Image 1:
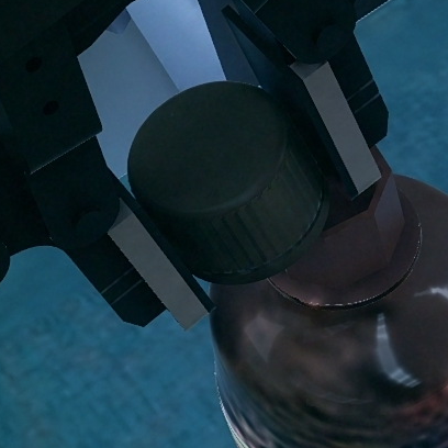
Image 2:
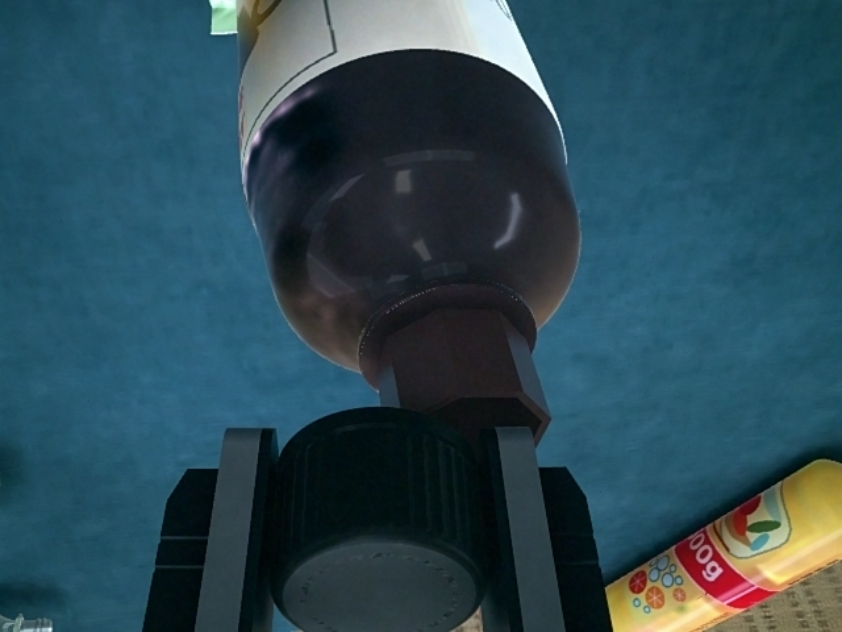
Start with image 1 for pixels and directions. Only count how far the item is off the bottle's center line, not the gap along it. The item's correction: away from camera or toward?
Away from the camera.
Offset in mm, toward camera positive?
4.9 mm
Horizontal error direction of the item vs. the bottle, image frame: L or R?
L
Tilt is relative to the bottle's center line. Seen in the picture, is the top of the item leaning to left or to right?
left
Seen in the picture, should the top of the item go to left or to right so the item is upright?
right
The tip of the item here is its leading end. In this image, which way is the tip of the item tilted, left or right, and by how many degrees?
Right, 8 degrees
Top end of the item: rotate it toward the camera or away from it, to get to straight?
Toward
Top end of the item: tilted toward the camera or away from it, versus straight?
Away
